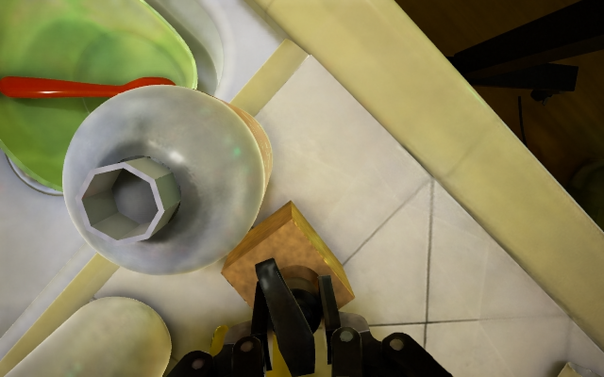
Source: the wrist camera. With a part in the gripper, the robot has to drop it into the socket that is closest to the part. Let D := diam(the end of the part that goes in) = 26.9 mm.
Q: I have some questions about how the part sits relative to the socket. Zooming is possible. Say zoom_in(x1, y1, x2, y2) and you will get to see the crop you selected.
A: zoom_in(180, 177, 380, 377)
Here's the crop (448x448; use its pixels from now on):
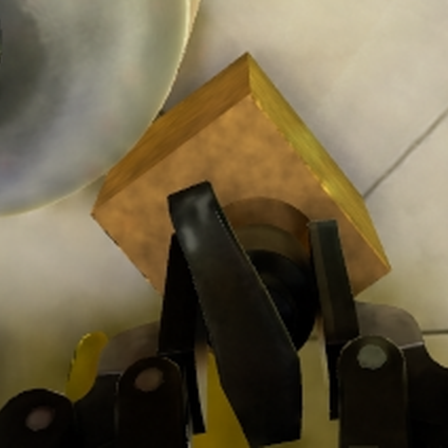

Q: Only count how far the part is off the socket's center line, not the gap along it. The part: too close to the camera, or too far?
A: Too far

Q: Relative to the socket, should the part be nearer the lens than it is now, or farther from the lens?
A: Nearer

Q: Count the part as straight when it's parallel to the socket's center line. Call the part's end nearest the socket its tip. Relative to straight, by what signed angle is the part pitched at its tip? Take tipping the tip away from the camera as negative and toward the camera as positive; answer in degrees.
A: -9.4°

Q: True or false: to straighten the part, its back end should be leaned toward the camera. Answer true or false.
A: false

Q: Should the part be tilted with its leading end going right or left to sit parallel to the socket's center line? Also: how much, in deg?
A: 0.6 degrees left

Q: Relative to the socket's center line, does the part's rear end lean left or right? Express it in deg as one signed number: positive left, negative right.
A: 0.6
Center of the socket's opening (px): (257, 258)
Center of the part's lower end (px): (257, 278)
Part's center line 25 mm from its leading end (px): (259, 317)
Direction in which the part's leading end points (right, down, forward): [-0.03, -0.01, 1.00]
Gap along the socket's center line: 5.9 mm
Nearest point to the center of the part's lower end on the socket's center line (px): (258, 270)
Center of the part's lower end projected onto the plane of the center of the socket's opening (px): (257, 266)
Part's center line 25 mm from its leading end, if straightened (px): (261, 336)
